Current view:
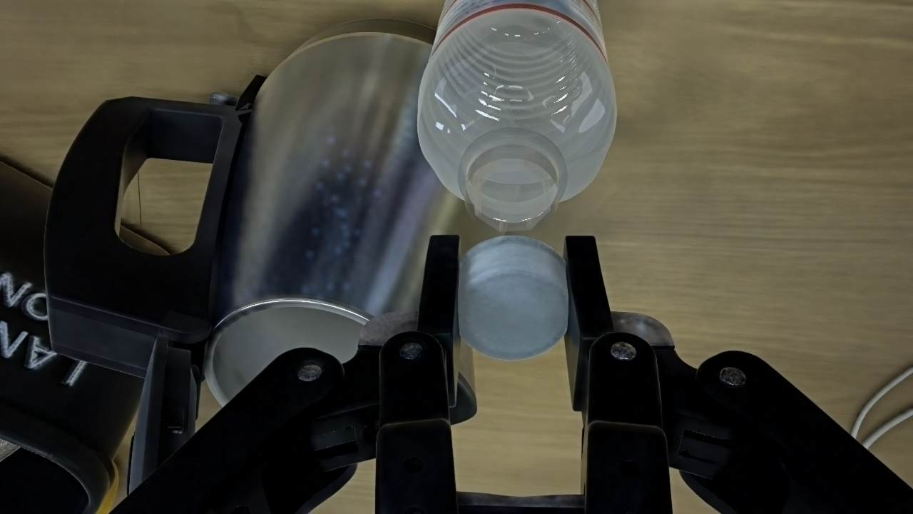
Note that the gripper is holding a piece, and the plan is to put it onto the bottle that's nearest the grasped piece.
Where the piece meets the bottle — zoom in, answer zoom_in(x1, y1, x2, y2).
zoom_in(380, 120, 620, 360)
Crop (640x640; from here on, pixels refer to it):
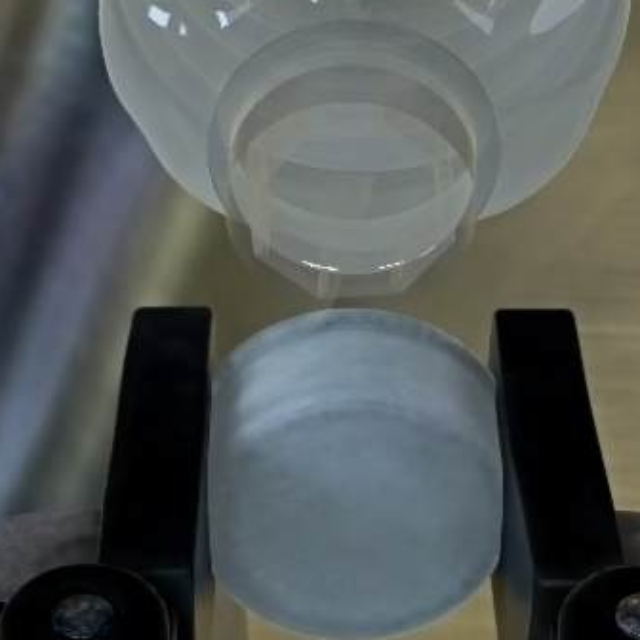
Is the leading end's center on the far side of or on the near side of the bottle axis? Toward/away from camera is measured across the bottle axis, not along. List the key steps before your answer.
Leading end at [349, 444], bottle at [349, 213]
Gap along the axis ≈ 30.9 mm
Pushed straight on, it lands at [357, 250]
Its miss has a component of 35.9 px to the far side
Scale that way ≈ 8.29 px/mm
Offset = 35.9 / 8.29 = 4.3 mm
=> far side
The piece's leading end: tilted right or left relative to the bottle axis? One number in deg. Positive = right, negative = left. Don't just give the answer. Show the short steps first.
Leading end at [349, 444]
10 mm back along its center line: [352, 513]
If it were straight, that would be at [345, 519]
The difference has a component of 6.0 px right
At about 11.82 px/mm, that's 6.0 / 11.82 = 0.5 mm
Its rear end leans asin(0.5 / 10) = 3° that way, so its leading end points left
=> -3
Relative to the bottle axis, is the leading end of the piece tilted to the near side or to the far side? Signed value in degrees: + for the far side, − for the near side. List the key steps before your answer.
If it were straight, the piece would be seen about 40° from end-on
It's seen about 36° from end-on
Its rear end leans 40 - 36 = 4° to the near side, so its leading end points to the far side
=> 4
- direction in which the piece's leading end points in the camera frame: [0.04, -0.55, 0.84]
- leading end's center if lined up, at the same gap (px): [340, 406]
